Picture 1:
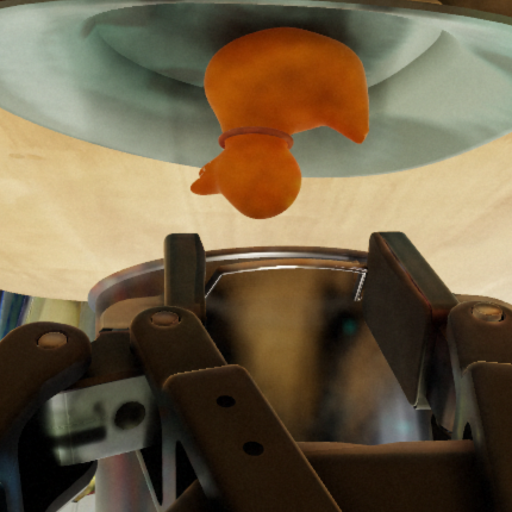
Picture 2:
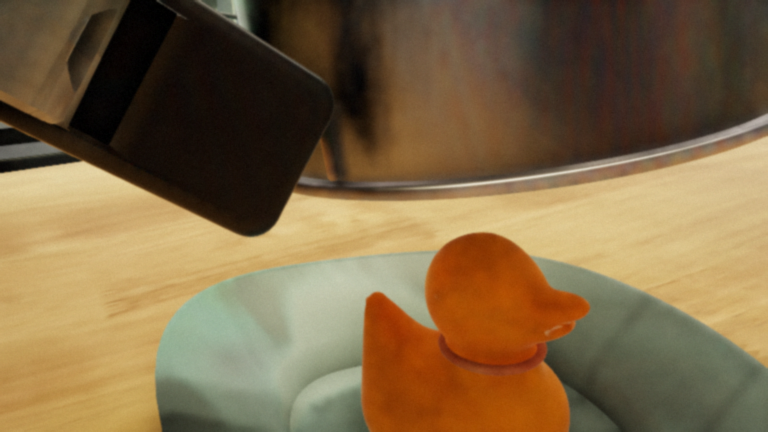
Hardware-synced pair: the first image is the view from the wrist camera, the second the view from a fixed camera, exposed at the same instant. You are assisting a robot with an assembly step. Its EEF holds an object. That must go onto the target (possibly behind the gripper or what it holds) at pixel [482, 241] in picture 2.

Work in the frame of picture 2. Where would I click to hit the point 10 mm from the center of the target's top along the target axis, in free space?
(484, 193)
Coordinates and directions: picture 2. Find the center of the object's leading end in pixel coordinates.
(511, 121)
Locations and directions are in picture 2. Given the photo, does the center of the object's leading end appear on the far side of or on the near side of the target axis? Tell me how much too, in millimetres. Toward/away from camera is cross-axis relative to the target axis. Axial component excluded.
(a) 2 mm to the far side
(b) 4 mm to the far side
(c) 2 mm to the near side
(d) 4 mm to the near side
b
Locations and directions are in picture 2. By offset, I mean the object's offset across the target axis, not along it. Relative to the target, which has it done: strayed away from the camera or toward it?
away
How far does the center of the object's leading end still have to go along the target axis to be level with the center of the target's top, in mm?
23 mm
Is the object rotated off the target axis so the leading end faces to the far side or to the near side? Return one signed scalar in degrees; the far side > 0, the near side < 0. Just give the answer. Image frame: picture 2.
-1.3
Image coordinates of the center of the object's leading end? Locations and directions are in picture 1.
(253, 295)
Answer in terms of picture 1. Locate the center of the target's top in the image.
(258, 213)
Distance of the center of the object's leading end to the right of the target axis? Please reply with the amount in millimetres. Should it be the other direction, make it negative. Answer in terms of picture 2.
+5
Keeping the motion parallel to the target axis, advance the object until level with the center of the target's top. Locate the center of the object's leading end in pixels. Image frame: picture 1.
(258, 219)
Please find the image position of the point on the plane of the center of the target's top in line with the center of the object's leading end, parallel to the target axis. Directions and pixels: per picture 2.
(506, 234)
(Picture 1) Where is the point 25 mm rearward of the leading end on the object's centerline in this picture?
(258, 382)
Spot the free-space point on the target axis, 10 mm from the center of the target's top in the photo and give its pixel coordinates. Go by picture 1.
(256, 247)
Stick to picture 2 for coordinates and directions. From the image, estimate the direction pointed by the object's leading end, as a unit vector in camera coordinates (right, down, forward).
[0.17, 0.94, 0.30]
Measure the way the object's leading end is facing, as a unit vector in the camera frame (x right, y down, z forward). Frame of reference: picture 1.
[-0.02, -0.95, 0.31]
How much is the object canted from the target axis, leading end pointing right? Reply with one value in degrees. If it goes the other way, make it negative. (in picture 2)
+8.6
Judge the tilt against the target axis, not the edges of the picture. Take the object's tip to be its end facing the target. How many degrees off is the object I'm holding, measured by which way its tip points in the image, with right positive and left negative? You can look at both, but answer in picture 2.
8.6°
